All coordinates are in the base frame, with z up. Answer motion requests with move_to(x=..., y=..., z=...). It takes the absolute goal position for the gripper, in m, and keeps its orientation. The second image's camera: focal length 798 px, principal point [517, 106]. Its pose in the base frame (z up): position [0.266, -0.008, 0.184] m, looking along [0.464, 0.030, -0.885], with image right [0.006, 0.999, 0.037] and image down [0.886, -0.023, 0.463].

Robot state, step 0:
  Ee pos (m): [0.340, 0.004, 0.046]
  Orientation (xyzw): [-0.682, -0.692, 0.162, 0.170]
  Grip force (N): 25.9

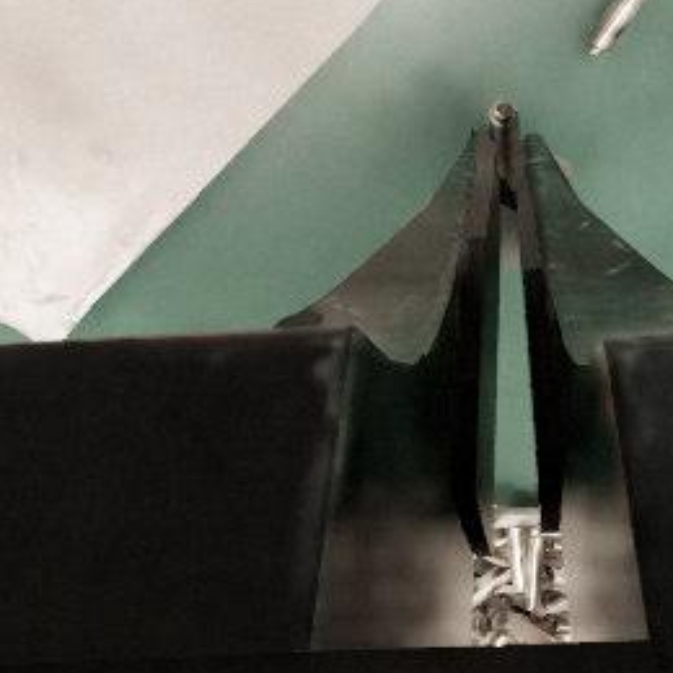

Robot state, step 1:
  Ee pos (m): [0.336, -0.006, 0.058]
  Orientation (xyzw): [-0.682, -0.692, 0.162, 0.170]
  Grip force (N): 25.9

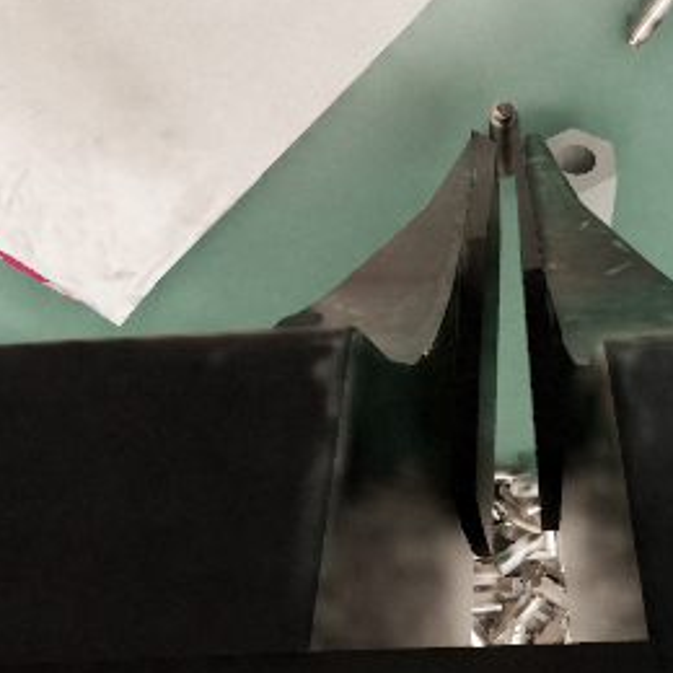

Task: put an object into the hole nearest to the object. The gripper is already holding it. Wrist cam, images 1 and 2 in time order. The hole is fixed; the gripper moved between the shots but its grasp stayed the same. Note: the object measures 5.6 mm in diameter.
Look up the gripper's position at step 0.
[0.340, 0.004, 0.046]
